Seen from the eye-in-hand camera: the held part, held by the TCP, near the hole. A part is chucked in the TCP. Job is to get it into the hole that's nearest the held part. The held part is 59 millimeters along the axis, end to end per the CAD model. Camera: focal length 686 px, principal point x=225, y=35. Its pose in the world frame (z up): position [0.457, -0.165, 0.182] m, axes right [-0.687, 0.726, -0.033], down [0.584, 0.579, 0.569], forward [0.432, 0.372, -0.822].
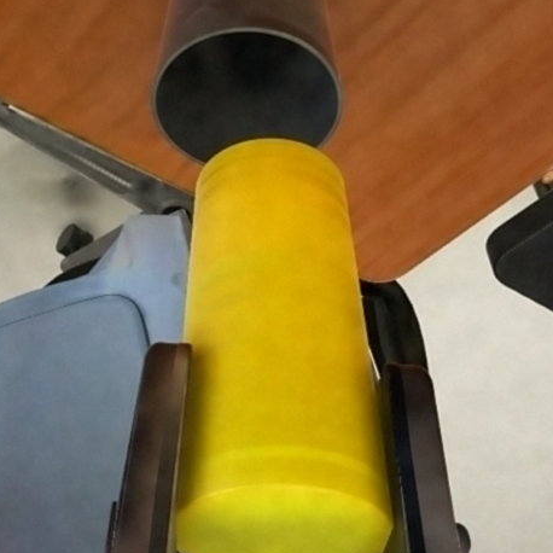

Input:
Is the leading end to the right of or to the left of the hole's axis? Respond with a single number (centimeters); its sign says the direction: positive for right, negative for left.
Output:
+0.48

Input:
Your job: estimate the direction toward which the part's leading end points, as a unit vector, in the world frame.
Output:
[0.00, 0.00, -1.00]

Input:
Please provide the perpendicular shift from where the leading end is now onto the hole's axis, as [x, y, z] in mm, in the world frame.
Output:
[2.2, -4.6, 0.0]

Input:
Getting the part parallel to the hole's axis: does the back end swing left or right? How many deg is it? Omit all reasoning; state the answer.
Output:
0 degrees

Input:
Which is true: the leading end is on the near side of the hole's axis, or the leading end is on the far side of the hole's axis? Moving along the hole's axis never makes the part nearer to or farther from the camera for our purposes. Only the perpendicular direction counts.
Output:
Far side

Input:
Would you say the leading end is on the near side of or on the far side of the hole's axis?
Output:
Far side

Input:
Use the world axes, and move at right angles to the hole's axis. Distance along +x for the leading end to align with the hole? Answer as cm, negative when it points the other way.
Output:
+0.22

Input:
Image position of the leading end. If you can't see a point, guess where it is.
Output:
x=269, y=191

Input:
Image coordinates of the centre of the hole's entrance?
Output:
x=246, y=106

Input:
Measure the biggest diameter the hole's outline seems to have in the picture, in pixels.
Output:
182

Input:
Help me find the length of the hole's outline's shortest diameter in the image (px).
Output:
139

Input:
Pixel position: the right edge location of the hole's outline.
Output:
x=338, y=106

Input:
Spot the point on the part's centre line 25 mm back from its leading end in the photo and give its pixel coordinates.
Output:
x=273, y=302

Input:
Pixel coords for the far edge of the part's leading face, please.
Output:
x=269, y=240

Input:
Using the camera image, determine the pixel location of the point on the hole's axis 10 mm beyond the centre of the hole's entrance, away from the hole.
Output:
x=246, y=137

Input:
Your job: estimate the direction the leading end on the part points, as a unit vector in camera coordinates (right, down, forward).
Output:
[0.03, -0.57, 0.82]

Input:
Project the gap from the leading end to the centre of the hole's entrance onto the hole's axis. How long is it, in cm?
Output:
2.40 cm

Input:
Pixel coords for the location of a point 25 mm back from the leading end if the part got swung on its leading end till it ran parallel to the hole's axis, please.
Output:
x=272, y=302

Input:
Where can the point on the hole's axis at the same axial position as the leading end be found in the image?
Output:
x=245, y=185

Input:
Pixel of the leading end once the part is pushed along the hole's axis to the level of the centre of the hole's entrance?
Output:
x=267, y=112
